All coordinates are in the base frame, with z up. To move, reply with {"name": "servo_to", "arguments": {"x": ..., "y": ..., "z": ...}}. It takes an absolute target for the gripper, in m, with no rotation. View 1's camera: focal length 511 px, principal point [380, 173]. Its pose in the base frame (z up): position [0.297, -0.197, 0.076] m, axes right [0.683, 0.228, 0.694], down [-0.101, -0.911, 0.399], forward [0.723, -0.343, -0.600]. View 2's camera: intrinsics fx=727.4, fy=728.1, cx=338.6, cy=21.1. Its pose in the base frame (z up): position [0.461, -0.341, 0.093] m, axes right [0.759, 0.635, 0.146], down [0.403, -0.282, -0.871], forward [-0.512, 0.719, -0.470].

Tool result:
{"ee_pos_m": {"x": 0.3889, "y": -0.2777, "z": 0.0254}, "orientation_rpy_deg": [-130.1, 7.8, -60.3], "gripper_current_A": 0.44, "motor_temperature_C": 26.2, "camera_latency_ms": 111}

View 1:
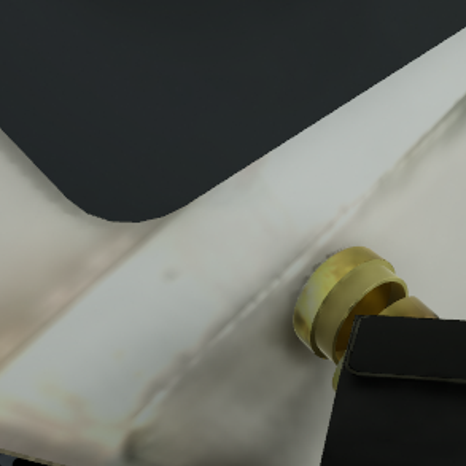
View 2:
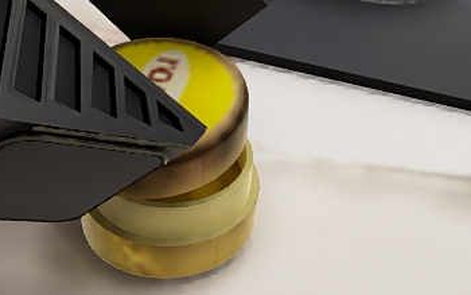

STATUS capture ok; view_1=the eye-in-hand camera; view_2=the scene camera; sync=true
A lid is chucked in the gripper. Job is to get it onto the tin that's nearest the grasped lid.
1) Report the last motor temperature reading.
26.2 C

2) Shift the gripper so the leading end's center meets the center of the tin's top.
{"name": "servo_to", "arguments": {"x": 0.3909, "y": -0.2755, "z": 0.0204}}

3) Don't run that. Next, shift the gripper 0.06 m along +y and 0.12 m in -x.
{"name": "servo_to", "arguments": {"x": 0.2689, "y": -0.2177, "z": 0.0254}}
